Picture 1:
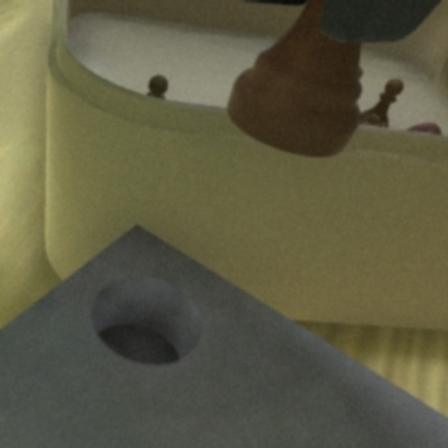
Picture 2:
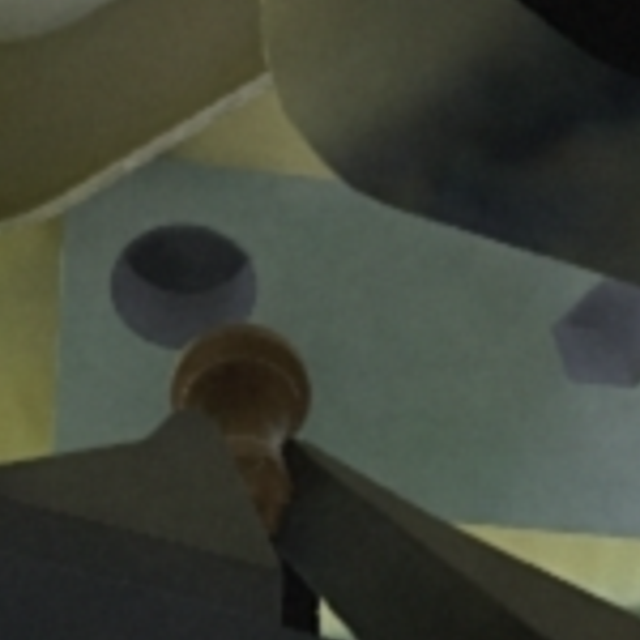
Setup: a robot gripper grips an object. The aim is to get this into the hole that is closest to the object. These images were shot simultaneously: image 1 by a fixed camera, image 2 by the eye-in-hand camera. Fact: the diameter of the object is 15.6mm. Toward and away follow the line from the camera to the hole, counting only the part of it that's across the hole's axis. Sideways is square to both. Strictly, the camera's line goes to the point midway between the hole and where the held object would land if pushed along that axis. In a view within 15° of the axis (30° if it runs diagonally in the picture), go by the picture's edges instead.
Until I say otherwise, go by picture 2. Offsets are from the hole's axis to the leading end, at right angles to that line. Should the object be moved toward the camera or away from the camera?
away from the camera
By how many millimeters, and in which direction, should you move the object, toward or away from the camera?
9.3 mm away from the camera
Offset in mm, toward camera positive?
9.3 mm
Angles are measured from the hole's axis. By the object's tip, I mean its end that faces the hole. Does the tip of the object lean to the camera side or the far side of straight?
It leans to the far side, by 8°.
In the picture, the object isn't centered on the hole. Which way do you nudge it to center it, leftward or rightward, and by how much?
Leftward, 7.0 mm
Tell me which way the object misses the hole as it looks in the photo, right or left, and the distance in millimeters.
Right, 7.0 millimeters
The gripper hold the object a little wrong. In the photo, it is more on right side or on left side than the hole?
Right side
